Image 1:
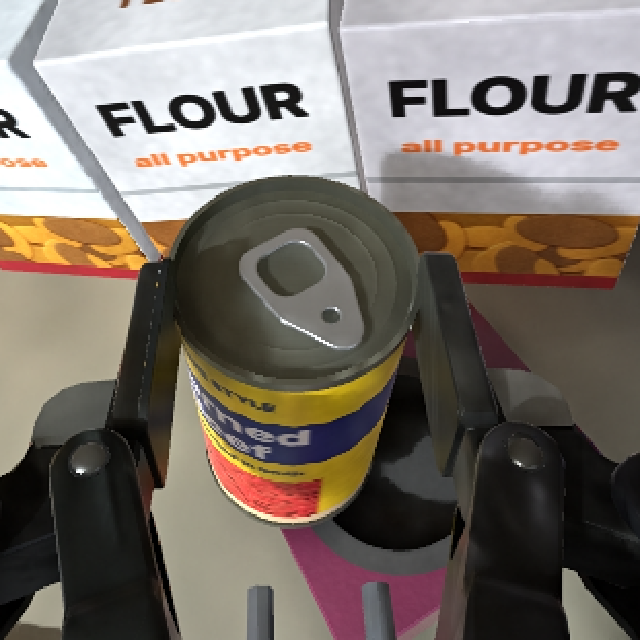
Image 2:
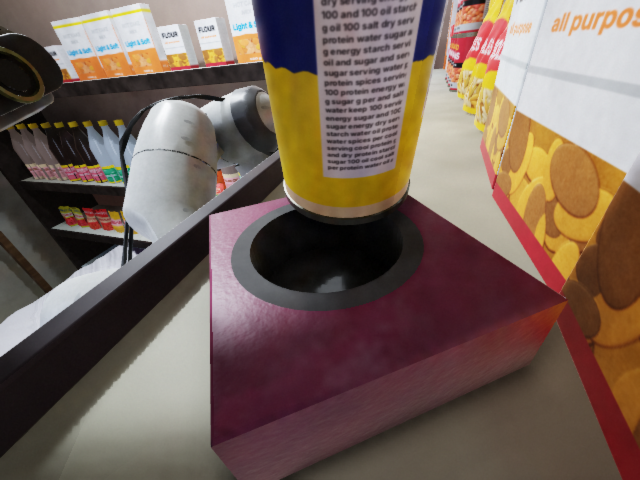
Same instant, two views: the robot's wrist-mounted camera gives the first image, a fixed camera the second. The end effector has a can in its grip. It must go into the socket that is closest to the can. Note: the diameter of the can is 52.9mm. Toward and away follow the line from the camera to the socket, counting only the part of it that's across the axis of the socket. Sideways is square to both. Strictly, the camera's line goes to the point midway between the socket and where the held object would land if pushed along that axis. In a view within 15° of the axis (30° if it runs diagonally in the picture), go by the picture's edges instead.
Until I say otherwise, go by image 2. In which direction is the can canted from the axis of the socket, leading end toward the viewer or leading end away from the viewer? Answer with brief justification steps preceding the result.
If it were straight, the can would be seen about 67° from end-on
It's seen about 54° from end-on
Its upper end leans 67 - 54 = 13° toward the viewer, so its leading end points away from the viewer
So: away
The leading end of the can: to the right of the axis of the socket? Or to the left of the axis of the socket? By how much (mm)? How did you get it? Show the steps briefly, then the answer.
Leading end at (345, 182), socket at (325, 238)
Gap along the axis ≈ 7.7 mm
Pushed straight in, it lands at (346, 198)
Its miss has a component of 23.4 px to the right
Scale that way ≈ 2.48 px/mm
Offset = 23.4 / 2.48 = 9.4 mm
So: 9.4 mm right
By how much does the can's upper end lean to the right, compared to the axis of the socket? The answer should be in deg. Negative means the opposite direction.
2
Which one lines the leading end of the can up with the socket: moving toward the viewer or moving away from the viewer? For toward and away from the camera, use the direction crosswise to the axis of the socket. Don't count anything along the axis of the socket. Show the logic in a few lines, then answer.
Image 2: leading end at (345, 182), socket at (325, 238)
Image 1: leading end at (290, 439), socket at (394, 455)
Let g be the gap along the axis, d the offset away from image 2's camera, and s the offset to the right in image 2
s ≈ 9.4 mm
In image 2 it looks 23.2 mm out along the axis: 0.83 g + 0.56 d - 0.03 s = 23.2
In image 1 it looks -30.2 mm across the axis (right is positive): -1.0 d + 0.03 s = -30.2
Solving: g = 7.7 mm, d = 30.5 mm
So: toward
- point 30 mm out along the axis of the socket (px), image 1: (385, 424)
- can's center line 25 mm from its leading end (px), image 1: (291, 405)
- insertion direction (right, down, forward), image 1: [0.21, 0.57, 0.80]
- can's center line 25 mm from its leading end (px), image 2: (346, 125)
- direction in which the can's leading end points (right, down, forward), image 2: [0.06, 0.67, 0.74]
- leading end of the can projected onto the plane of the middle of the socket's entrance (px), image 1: (295, 446)
